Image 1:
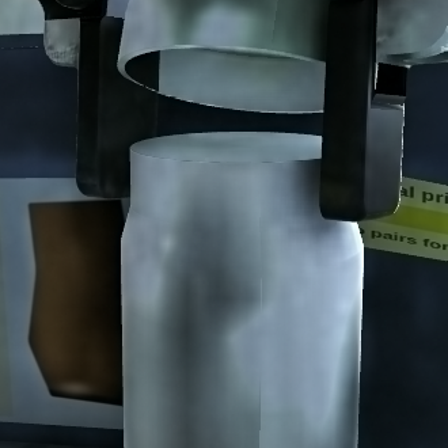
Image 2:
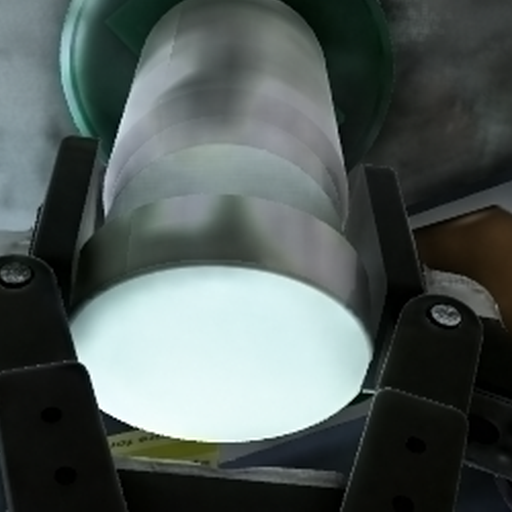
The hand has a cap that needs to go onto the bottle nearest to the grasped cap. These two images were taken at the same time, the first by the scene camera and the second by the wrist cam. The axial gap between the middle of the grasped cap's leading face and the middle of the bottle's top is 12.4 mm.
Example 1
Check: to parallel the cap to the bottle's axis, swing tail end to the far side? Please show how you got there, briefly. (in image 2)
If it were straight, the cap would be seen about 33° from end-on
It's seen about 53° from end-on
Its tail end leans 53 - 33 = 20° to the far side, so its leading end points to the near side
Answer: No
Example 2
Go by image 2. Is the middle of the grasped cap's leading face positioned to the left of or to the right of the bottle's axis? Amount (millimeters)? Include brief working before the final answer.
Leading end at [219, 294], bottle at [223, 255]
Gap along the axis ≈ 12.4 mm
Pushed straight on, it lands at [221, 256]
Its miss has a component of 1.5 px left
Scale that way ≈ 5.63 px/mm
Offset = 1.5 / 5.63 = 0.3 mm
Answer: Left, 0.3 mm
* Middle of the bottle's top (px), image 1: [238, 145]
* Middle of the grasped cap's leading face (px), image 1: [241, 83]
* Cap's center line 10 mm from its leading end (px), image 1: [248, 34]
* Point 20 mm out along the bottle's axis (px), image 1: [239, 44]
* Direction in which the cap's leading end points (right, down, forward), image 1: [-0.17, 0.98, -0.11]
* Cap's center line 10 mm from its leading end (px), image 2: [217, 345]
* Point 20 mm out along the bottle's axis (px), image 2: [219, 319]
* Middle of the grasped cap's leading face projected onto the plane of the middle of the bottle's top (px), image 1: [240, 145]
